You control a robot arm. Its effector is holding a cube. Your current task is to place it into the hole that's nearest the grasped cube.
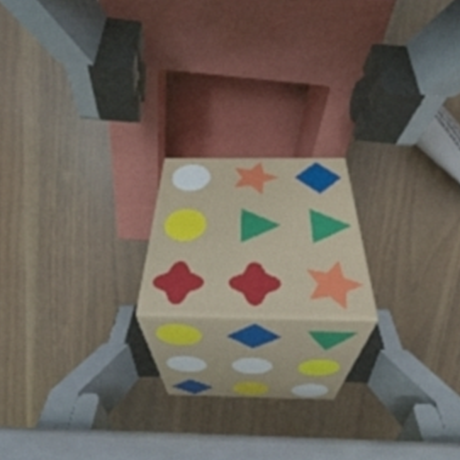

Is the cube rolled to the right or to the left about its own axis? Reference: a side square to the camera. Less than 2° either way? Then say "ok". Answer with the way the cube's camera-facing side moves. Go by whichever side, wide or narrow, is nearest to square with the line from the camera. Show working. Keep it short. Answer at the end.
Across its leading end, its midline runs from (175, 217) to (330, 218)
Square to the camera, that would run from (175, 218) to (330, 217)
So it's rolled about 1° to the right
=> ok
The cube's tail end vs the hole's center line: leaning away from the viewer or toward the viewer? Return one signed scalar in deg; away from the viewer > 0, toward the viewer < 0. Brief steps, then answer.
If it were straight, the cube would be seen about 36° from end-on
It's seen about 48° from end-on
Its tail end leans 48 - 36 = 12° away from the viewer, so its leading end points toward the viewer
=> 12
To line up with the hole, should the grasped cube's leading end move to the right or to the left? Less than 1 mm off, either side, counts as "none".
Left
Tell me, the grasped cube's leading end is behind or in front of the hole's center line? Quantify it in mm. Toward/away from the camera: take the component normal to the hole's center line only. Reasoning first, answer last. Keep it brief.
Leading end at (251, 217), hole at (235, 157)
Gap along the axis ≈ 20.2 mm
Pushed straight in, it lands at (248, 188)
Its miss has a component of 32.5 px away from the viewer
Scale that way ≈ 2.27 px/mm
Offset = 32.5 / 2.27 = 14.3 mm
=> Behind, 14.3 mm
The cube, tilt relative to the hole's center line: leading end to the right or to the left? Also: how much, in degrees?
Right, 4°
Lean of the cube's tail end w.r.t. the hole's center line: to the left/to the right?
Left
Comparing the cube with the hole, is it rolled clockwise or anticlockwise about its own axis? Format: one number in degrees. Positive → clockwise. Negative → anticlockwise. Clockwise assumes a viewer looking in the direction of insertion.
-8
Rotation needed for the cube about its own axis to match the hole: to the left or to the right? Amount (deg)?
Right, 8°
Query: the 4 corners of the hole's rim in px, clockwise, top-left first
(157, 69), (331, 86), (294, 224), (158, 214)
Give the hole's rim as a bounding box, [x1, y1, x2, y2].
[157, 69, 331, 224]
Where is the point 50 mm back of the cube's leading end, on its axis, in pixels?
(252, 345)
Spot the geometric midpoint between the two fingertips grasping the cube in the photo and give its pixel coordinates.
(251, 315)
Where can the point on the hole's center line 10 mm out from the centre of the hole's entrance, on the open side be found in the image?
(235, 170)
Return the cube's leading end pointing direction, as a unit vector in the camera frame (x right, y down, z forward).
[0.05, -0.80, 0.59]
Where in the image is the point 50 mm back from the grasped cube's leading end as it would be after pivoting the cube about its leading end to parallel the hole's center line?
(263, 324)
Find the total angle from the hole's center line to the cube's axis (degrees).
13°
